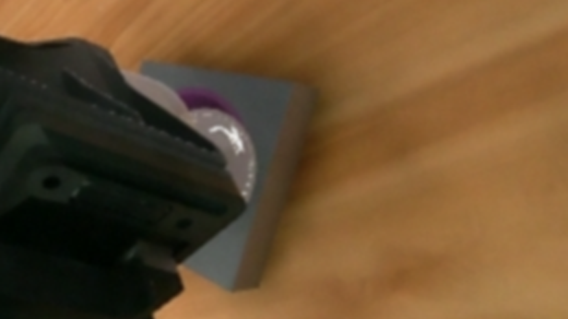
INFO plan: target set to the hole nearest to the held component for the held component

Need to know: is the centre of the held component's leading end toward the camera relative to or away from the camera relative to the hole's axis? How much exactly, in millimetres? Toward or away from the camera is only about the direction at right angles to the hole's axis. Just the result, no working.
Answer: toward, 12.3 mm

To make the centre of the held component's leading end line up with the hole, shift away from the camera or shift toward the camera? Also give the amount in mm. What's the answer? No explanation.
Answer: away, 12.3 mm

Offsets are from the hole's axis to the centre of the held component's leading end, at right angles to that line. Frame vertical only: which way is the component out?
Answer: Toward the bottom

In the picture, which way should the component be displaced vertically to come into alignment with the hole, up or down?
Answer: Up

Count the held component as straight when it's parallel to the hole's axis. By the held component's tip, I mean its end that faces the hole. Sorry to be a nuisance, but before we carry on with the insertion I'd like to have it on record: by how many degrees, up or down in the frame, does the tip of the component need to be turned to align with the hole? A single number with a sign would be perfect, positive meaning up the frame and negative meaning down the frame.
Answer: +3.0°

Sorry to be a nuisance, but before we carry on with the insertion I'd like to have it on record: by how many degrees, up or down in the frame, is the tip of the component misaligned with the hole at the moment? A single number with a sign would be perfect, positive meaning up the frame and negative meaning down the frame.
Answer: -3.0°

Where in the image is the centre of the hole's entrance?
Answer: [183, 157]

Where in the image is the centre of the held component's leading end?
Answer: [200, 170]

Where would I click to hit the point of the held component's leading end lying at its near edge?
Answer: [257, 176]

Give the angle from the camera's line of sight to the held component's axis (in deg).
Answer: 37.9°
